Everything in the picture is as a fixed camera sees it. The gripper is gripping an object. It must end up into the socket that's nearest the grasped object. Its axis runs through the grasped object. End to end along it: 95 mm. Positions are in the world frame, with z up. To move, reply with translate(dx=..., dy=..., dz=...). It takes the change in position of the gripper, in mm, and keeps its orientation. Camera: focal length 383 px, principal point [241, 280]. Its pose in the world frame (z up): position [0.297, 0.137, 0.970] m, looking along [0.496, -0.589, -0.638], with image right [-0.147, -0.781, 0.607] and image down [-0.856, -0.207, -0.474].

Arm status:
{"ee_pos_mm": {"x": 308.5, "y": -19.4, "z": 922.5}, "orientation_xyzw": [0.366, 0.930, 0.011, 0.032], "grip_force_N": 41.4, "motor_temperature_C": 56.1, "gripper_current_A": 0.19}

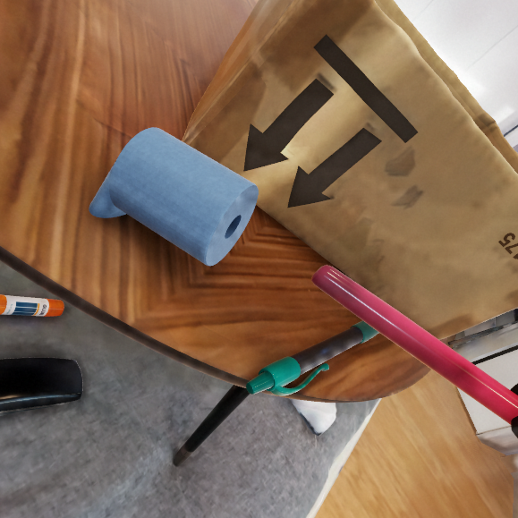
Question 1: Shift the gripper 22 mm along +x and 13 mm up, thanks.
translate(dx=22.0, dy=0.0, dz=13.0)

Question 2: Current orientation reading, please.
[0.366, 0.930, 0.011, 0.032]
